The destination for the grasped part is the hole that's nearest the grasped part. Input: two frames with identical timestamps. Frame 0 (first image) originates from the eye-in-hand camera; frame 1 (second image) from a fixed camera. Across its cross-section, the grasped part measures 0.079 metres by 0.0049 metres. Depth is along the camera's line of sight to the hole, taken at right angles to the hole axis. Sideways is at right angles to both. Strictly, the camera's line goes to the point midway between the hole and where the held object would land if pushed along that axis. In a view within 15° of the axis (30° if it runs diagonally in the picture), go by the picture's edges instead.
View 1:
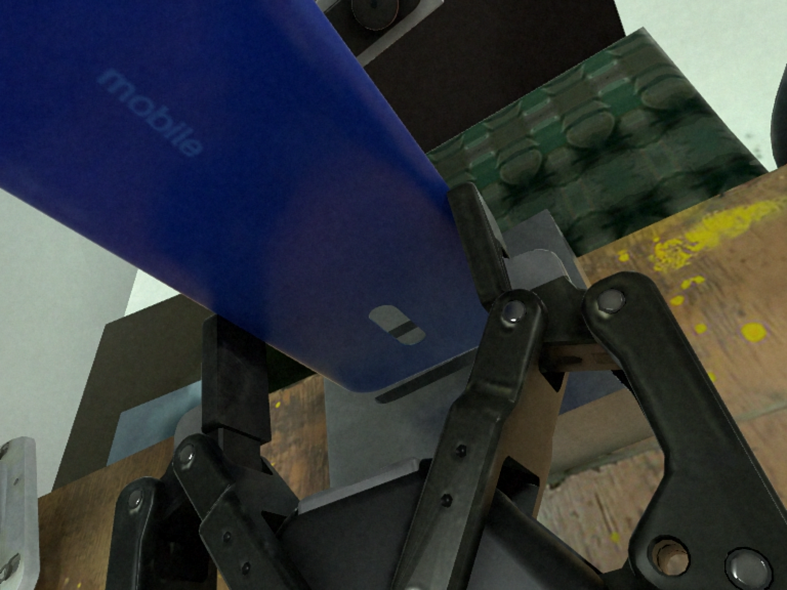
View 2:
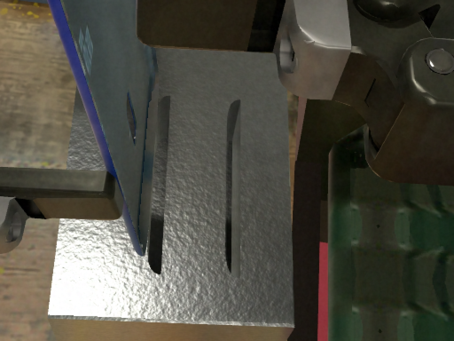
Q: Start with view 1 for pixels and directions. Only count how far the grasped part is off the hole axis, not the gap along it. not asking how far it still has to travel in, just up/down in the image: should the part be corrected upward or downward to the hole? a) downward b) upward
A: b

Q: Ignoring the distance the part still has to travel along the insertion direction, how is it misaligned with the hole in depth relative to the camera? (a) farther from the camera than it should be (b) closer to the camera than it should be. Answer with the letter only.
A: b

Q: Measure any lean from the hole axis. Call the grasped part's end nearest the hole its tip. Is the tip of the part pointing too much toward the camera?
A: No

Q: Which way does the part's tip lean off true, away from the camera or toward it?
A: Away
